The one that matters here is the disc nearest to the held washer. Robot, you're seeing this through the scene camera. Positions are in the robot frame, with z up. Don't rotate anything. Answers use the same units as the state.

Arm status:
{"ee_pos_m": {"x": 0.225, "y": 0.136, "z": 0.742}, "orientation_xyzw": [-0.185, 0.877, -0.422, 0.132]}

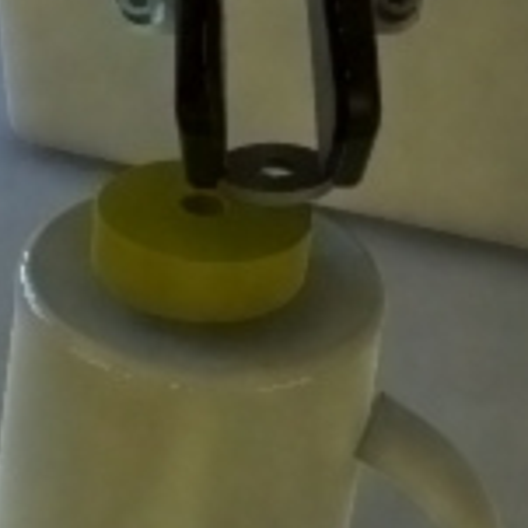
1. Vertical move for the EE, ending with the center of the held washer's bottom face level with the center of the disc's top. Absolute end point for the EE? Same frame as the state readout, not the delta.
{"x": 0.225, "y": 0.136, "z": 0.734}
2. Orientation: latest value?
[-0.185, 0.877, -0.422, 0.132]
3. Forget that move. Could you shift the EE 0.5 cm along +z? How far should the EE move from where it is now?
{"x": 0.000, "y": 0.000, "z": 0.005}
